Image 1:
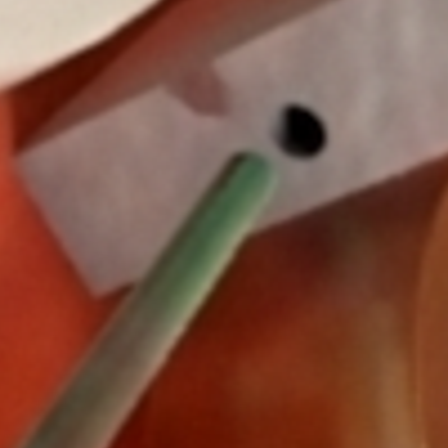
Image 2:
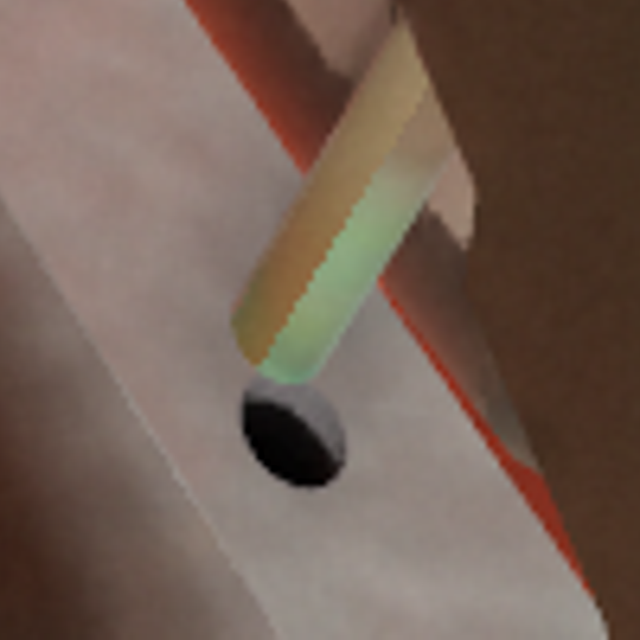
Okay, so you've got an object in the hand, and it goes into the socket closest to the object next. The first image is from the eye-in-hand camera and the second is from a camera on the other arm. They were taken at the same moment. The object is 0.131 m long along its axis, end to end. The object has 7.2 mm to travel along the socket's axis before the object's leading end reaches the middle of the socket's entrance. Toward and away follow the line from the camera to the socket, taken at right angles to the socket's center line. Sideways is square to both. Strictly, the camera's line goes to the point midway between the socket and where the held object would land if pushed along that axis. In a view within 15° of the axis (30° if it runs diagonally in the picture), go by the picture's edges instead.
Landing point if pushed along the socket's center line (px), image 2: (250, 374)
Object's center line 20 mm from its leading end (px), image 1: (187, 265)
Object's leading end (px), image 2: (277, 334)
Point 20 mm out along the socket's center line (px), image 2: (370, 320)
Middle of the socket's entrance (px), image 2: (293, 431)
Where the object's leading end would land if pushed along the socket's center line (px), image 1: (272, 146)
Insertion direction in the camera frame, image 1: [0.44, -0.28, 0.86]

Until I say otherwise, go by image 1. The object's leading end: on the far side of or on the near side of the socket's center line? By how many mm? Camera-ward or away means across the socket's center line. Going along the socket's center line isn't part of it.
4.2 mm to the far side
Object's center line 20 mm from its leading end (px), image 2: (341, 226)
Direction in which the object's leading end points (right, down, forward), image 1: [0.40, -0.33, 0.85]
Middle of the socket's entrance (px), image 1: (298, 131)
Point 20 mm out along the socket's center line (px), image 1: (235, 210)
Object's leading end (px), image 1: (250, 173)

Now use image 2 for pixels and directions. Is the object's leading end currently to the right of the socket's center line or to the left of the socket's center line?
Left

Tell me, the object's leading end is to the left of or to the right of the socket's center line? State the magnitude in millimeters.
2.2 mm left

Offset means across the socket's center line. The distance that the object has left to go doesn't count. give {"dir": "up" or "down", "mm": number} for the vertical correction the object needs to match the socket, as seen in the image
{"dir": "down", "mm": 3.8}

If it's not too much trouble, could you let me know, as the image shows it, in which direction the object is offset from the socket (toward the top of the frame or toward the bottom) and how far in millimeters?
Toward the top of the frame, 3.8 mm
